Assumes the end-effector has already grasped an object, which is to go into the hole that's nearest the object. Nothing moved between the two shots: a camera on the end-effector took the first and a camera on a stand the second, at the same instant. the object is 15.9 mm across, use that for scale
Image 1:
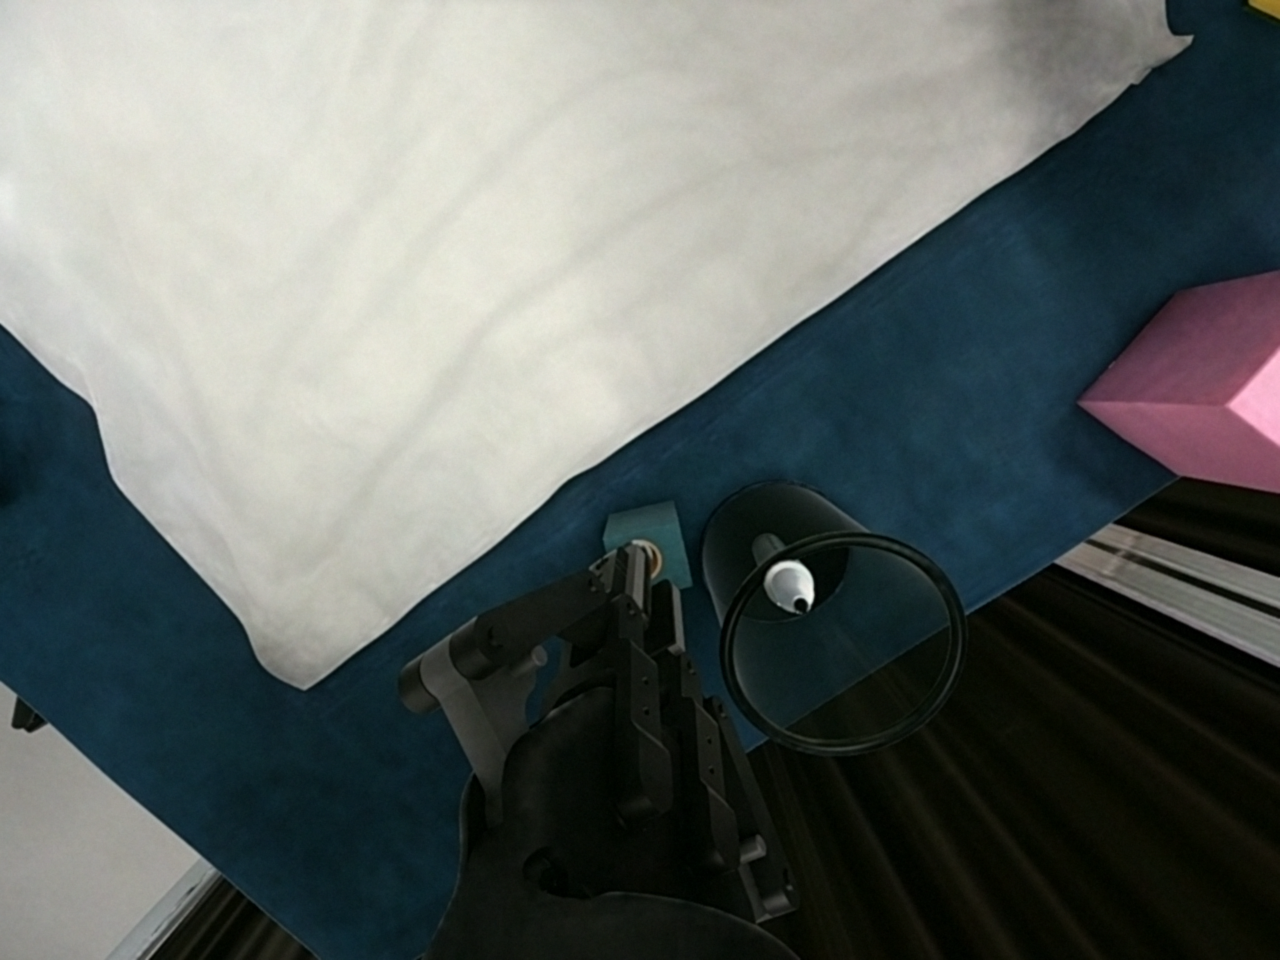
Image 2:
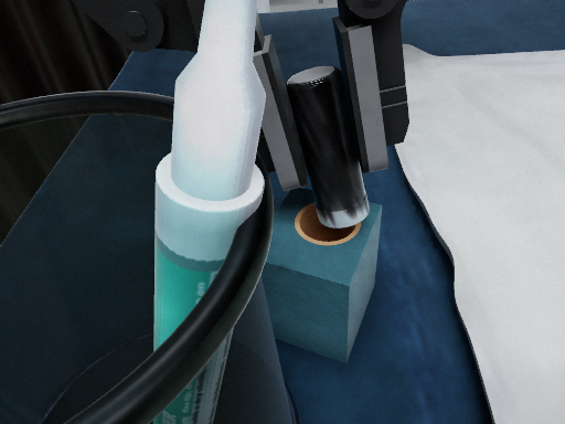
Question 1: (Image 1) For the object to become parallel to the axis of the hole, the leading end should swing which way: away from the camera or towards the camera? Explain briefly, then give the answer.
Leading end at x=635, y=554
10 mm back along its center line: x=634, y=568
If it were straight, that would be at x=634, y=563
The difference has a component of 5.2 px away from the camera
At about 2.13 px/mm, that's 5.2 / 2.13 = 2.4 mm
Its tail end leans asin(2.4 / 10) = 14° that way, so its leading end points towards the camera
Final answer: Away

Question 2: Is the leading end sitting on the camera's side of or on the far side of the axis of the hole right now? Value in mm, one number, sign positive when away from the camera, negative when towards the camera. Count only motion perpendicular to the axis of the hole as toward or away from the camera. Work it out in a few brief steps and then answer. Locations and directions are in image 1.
Image 1: leading end at x=635, y=554, hole at x=638, y=561
Image 2: leading end at x=343, y=213, hole at x=327, y=221
Let g be the gap along the axis, d the offset away from image 1's camera, and s the offset to the right in image 1
s ≈ -1.8 mm
In image 1 it looks -2.9 mm out along the axis: 0.37 g + 0.93 d + 0.01 s = -2.9
In image 2 it looks 2.5 mm out along the axis: 0.73 g + 0.4 d - 0.55 s = 2.5
Solving: g = 4.8 mm, d = -5.0 mm
Final answer: -5.0
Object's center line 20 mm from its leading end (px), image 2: x=330, y=157
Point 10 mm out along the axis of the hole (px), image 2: x=327, y=197
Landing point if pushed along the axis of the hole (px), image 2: x=343, y=224
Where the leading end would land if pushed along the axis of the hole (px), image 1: x=635, y=551

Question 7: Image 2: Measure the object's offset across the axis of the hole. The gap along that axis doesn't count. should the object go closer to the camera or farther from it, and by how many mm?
farther from the camera, 1.3 mm

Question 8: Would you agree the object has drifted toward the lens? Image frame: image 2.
Yes
